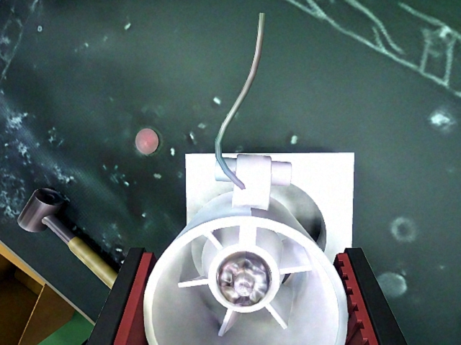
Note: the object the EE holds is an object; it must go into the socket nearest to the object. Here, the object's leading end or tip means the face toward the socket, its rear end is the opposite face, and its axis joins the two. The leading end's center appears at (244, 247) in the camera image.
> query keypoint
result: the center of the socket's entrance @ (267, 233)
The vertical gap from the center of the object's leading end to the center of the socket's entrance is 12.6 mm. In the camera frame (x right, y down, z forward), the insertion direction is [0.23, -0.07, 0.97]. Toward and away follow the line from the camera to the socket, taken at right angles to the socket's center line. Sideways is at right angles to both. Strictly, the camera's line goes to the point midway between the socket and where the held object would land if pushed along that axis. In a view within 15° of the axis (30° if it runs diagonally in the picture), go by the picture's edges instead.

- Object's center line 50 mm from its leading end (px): (243, 307)
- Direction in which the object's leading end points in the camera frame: [0.05, -0.07, 1.00]
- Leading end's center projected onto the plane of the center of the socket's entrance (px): (248, 239)
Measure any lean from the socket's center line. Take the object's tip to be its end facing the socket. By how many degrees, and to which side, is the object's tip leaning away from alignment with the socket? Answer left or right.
10 degrees, left
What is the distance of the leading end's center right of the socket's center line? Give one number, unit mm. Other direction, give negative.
-7.9
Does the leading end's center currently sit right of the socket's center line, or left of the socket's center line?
Left
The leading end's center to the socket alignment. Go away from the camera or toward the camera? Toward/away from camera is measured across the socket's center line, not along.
Toward
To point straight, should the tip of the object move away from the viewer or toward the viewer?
toward
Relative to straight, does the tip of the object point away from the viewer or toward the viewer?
away
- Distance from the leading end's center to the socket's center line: 10.9 mm
